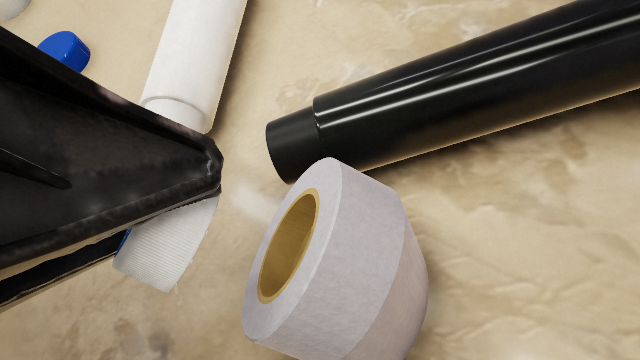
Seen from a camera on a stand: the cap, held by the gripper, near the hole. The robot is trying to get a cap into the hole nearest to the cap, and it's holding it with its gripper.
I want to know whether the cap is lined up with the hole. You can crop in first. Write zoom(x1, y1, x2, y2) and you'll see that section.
zoom(110, 70, 400, 360)
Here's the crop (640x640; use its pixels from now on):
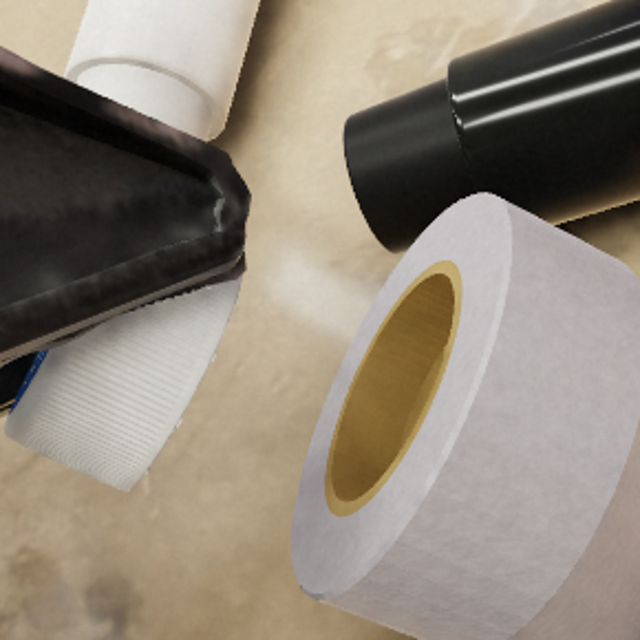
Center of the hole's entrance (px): (390, 384)
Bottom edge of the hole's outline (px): (339, 500)
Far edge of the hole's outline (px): (359, 374)
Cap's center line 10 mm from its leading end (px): (106, 334)
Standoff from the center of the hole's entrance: 24.6 mm
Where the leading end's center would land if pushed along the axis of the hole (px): (368, 450)
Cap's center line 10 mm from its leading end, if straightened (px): (104, 337)
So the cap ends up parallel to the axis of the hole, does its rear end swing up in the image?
No
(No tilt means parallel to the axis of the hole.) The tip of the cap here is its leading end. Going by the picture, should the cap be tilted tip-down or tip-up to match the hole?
tip-up
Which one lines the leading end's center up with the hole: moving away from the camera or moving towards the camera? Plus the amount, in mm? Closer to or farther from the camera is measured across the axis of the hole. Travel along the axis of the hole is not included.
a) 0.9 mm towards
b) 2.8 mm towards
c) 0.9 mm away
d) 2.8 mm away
d
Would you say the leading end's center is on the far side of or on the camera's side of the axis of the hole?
Camera's side
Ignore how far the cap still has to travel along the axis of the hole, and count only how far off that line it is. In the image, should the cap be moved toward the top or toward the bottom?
Top
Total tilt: 2°
